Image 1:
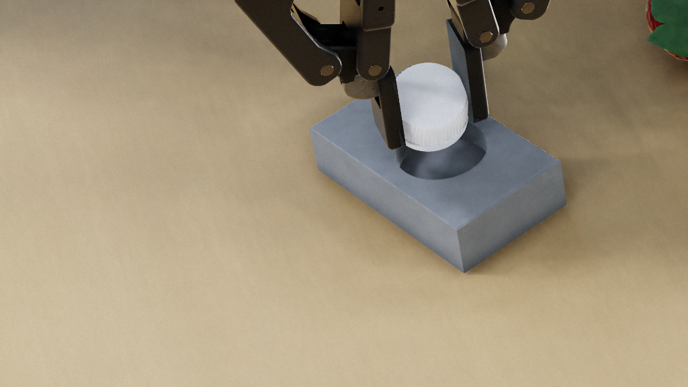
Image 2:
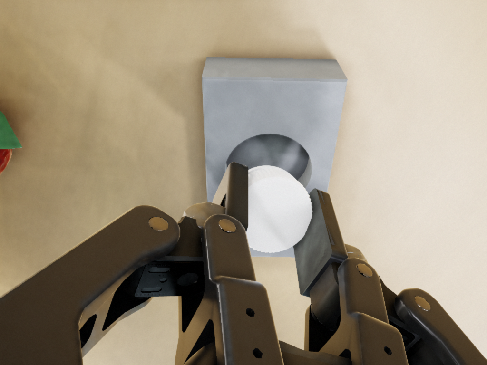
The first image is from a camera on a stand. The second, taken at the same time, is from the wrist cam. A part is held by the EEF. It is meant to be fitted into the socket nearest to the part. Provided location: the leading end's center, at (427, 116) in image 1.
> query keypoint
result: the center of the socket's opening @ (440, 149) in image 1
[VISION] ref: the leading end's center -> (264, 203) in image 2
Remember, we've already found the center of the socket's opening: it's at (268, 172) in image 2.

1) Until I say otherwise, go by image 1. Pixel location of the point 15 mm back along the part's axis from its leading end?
(428, 97)

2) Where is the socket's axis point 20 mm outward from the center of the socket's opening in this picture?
(434, 109)

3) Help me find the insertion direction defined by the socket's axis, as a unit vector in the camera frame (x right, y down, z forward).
[0.16, 0.75, 0.64]

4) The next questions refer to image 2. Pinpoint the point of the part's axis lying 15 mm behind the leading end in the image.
(272, 213)

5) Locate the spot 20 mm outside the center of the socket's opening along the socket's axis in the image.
(270, 201)

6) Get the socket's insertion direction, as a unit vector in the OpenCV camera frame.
[0.00, -0.58, 0.81]

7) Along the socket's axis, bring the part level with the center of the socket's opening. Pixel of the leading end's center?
(263, 186)

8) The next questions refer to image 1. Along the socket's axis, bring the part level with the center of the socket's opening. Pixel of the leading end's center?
(432, 139)

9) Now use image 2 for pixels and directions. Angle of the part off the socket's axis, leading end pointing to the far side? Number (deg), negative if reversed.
22

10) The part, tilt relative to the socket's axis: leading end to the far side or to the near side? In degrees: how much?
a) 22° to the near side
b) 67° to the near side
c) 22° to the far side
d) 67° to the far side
c

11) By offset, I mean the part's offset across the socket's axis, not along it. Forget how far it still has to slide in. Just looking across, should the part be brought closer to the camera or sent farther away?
closer

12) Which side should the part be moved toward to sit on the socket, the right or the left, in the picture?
right

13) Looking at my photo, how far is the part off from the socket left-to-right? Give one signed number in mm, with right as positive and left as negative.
-2.4 mm
